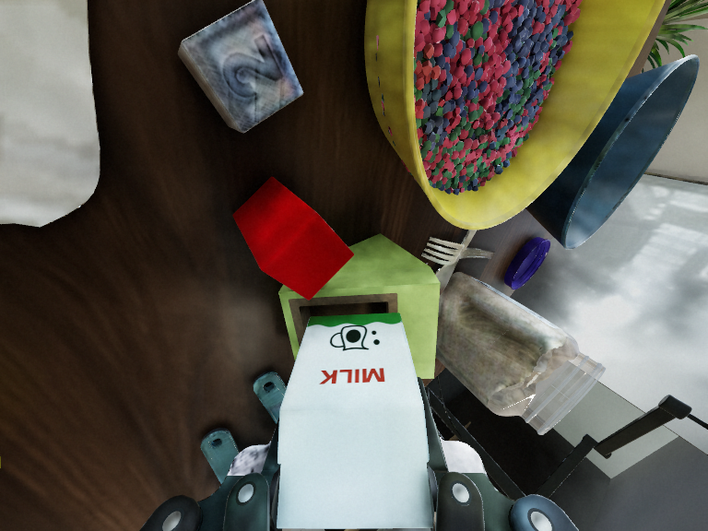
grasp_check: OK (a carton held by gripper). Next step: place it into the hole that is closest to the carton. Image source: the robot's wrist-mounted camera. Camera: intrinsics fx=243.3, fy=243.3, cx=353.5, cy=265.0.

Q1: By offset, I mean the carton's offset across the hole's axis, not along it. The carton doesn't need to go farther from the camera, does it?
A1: Yes, it does.
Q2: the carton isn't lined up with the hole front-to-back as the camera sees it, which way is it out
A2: forward, toward the camera
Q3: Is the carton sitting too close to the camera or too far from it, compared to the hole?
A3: Too close
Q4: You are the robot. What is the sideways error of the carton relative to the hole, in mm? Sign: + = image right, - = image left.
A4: +7 mm
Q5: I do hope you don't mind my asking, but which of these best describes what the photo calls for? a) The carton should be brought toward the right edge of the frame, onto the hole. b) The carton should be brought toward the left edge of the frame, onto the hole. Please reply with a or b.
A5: b
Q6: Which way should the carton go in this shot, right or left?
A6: It should go left.
